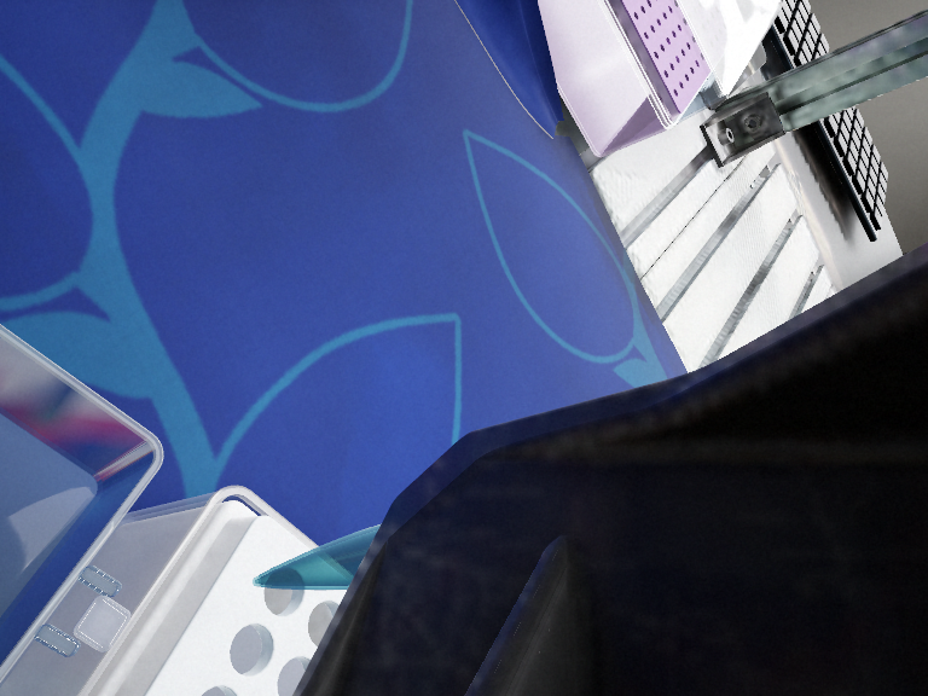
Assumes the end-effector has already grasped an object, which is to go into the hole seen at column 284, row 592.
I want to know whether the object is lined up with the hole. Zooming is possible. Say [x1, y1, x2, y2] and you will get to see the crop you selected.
[60, 326, 430, 696]
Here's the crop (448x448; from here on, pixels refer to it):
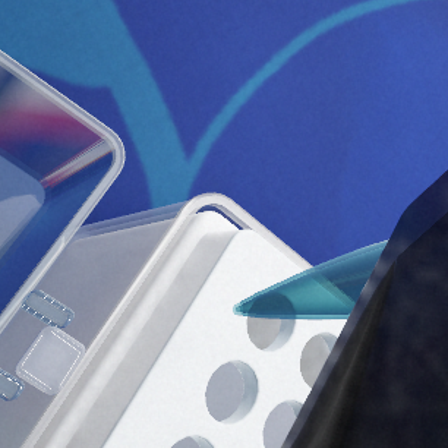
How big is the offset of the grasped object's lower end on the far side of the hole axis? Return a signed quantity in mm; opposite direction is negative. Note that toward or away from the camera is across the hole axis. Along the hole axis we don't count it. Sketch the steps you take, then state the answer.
Leading end at [238, 309], hole at [271, 322]
Gap along the axis ≈ 6.6 mm
Pushed straight in, it lands at [211, 310]
Its miss has a component of 60.6 px toward the camera
Scale that way ≈ 6.44 px/mm
Offset = 60.6 / 6.44 = 9.4 mm
Answer: -9.4
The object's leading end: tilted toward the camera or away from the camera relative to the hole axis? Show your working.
If it were straight, the object would be seen about 31° from end-on
It's seen about 18° from end-on
Its tail end leans 31 - 18 = 13° toward the camera, so its leading end points away from the camera
Answer: away
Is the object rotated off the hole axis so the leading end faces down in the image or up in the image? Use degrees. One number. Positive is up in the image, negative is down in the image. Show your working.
Leading end at [238, 309]
30 mm back along its center line: [330, 290]
If it were straight, that would be at [385, 305]
The difference has a component of 15.2 px up in the image
At about 9.8 px/mm, that's 15.2 / 9.8 = 1.6 mm
Its tail end leans asin(1.6 / 30) = 3° that way, so its leading end points down in the image
Answer: -3
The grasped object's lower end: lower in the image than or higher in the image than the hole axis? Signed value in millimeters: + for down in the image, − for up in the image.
-1.7
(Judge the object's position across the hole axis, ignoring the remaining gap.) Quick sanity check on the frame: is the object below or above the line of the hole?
Above
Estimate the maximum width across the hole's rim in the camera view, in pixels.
59
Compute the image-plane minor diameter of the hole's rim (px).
47
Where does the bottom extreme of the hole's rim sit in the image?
[270, 351]
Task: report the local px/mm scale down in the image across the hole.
7.5
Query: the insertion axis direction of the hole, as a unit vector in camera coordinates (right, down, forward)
[-0.71, 0.21, 0.67]
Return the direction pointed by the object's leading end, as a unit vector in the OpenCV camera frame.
[-0.53, 0.30, 0.79]
